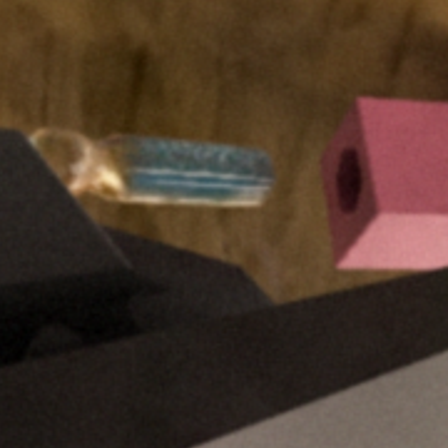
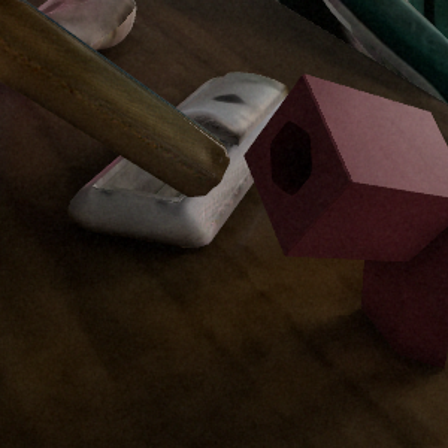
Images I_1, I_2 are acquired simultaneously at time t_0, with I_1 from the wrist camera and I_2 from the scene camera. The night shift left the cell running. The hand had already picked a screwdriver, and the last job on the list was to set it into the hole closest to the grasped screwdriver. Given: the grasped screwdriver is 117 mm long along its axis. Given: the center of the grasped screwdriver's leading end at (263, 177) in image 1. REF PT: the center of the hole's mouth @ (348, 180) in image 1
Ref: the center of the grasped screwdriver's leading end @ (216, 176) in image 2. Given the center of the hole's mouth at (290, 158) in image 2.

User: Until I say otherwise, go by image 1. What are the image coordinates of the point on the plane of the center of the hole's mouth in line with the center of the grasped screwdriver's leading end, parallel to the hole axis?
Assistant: (339, 180)
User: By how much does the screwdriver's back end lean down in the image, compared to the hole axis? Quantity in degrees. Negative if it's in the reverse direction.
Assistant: -1
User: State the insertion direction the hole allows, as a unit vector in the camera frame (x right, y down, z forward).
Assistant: [0.97, 0.09, 0.23]
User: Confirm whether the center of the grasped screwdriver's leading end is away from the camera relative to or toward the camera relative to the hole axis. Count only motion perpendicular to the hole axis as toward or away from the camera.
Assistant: away
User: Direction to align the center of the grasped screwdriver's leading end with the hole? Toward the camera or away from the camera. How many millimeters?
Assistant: toward, 6.1 mm
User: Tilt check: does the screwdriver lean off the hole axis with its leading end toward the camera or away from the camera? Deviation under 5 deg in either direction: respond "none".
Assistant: away
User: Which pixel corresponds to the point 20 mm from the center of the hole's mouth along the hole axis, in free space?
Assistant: (260, 177)
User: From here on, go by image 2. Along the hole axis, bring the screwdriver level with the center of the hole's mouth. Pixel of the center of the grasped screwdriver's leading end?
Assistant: (292, 186)
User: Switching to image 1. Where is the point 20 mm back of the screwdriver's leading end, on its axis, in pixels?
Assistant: (191, 172)
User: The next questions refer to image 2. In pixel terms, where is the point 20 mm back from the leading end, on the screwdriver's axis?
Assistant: (116, 109)
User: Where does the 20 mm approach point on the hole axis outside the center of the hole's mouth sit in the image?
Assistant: (202, 142)
